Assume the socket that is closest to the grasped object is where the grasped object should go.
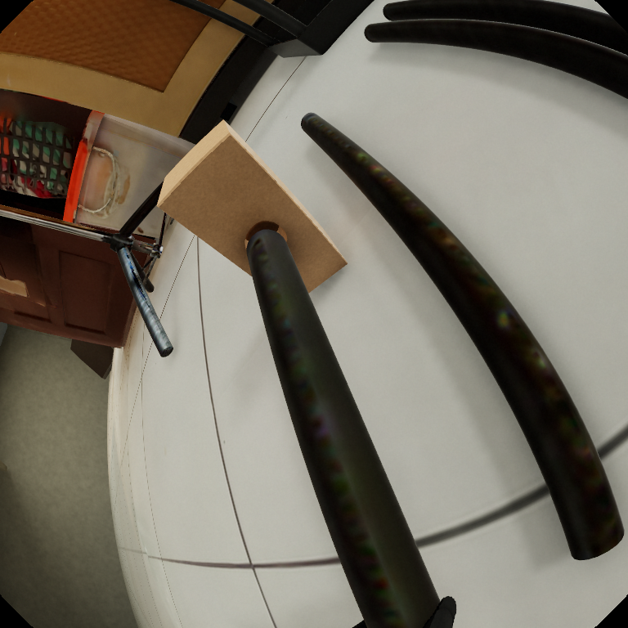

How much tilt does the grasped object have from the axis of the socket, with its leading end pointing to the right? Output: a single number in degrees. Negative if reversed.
2
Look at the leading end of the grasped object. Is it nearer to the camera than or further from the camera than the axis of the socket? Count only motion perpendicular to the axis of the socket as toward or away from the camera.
further
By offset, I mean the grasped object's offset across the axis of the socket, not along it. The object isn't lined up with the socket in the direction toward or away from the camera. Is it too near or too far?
Too far
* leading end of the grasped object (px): [265, 247]
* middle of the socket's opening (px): [265, 240]
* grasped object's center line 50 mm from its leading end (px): [296, 337]
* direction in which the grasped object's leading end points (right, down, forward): [-0.30, -0.72, 0.63]
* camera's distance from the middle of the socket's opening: 12.5 cm
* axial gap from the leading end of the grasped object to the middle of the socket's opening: 0.11 cm
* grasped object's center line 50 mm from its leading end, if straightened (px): [300, 336]
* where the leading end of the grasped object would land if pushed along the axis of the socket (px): [265, 246]
